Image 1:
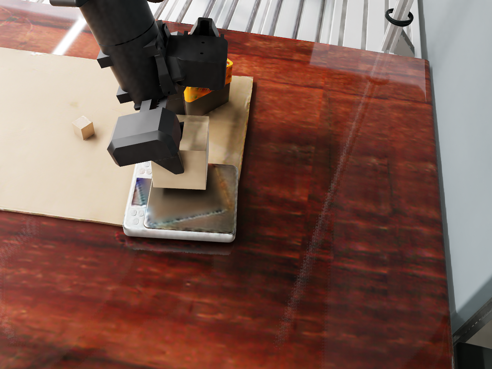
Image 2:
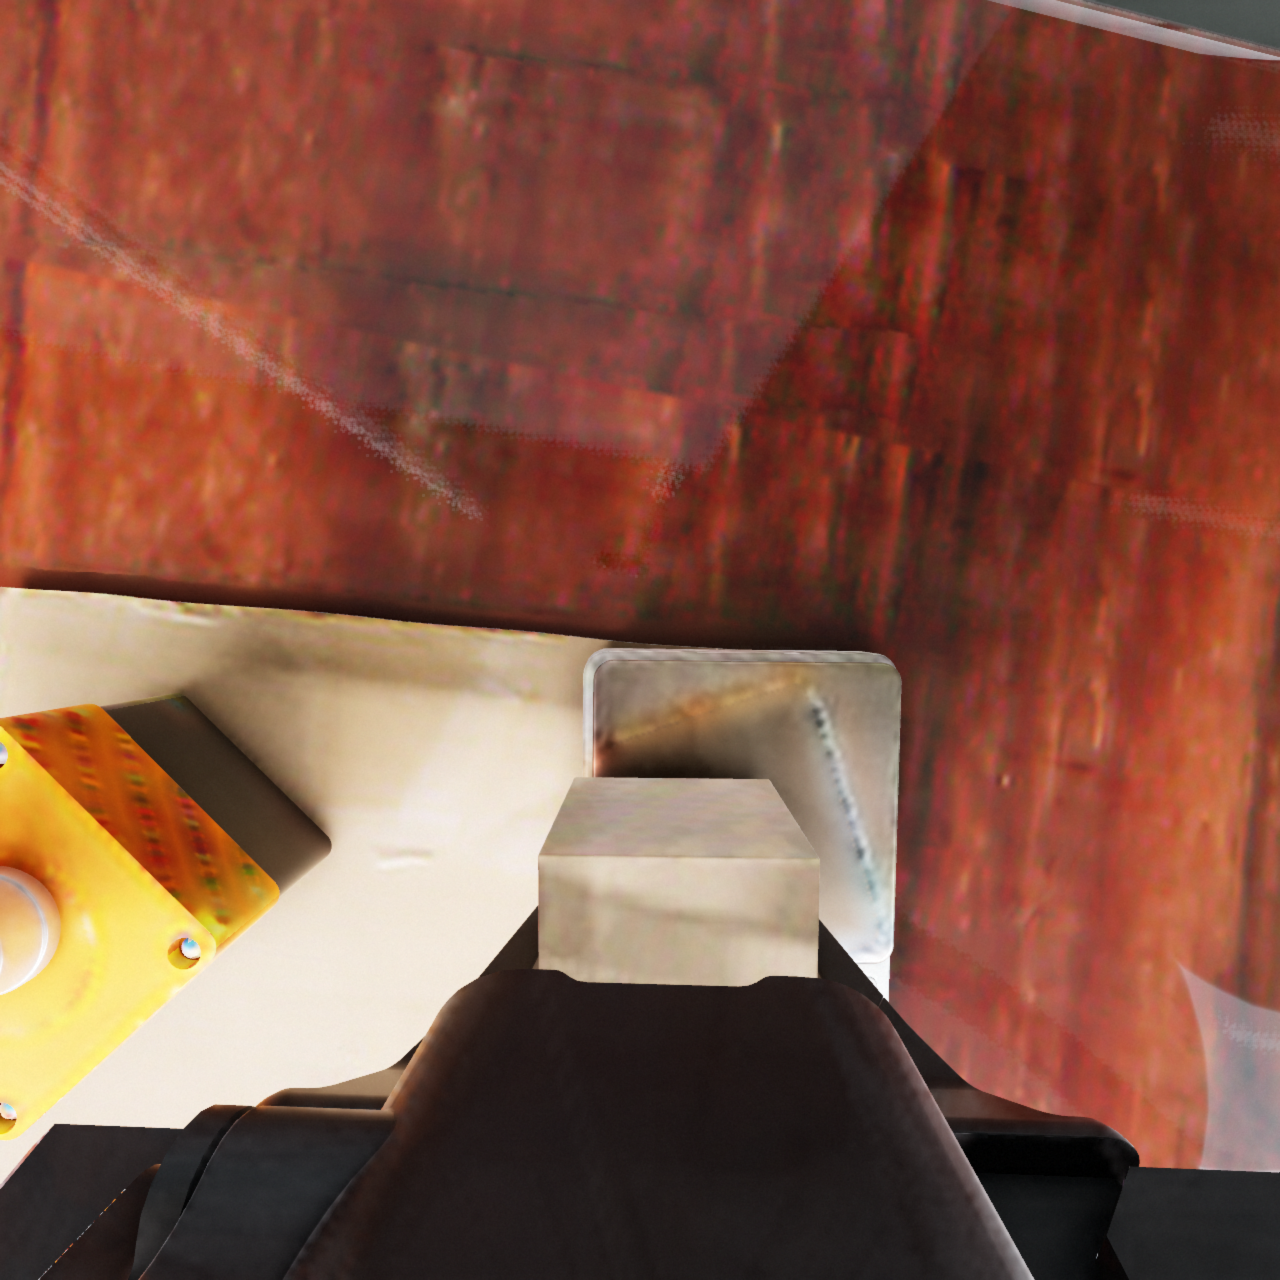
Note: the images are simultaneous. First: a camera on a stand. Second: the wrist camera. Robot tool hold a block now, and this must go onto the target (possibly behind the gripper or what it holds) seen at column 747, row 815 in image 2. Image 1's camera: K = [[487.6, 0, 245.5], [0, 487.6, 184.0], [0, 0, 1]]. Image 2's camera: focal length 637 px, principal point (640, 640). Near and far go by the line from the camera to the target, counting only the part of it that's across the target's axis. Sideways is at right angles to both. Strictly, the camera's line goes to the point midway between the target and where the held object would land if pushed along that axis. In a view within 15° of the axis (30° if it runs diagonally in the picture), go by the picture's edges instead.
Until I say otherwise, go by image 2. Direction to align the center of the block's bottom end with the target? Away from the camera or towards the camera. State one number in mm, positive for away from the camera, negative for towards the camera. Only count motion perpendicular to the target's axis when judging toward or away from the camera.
-2.4

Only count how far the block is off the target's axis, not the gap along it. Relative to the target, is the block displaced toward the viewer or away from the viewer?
Away from the viewer

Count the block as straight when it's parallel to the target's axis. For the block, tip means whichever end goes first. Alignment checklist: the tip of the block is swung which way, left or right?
right

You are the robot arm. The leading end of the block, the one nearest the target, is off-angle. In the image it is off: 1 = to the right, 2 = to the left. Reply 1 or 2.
1

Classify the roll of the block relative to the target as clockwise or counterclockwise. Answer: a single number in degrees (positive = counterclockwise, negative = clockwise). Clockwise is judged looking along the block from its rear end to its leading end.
1

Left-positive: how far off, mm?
29.2 mm

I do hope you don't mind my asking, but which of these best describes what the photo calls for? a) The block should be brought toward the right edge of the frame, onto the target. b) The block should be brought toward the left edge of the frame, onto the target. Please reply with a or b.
a
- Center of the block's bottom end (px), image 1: (182, 170)
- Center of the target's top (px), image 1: (192, 193)
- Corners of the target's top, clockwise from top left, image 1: (154, 158), (236, 164), (233, 232), (142, 226)
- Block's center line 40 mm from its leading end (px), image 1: (181, 145)
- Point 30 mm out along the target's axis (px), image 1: (192, 177)
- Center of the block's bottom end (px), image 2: (670, 873)
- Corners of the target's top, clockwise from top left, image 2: (592, 659), (904, 662), (895, 966), (589, 970)
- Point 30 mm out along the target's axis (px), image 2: (770, 849)
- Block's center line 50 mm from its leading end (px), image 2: (675, 967)
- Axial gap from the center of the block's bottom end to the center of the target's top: 10.5 mm
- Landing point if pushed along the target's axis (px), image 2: (667, 860)
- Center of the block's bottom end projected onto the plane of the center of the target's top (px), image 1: (182, 176)

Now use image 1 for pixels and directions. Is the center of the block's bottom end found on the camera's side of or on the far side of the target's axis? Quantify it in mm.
Far side, 26.9 mm
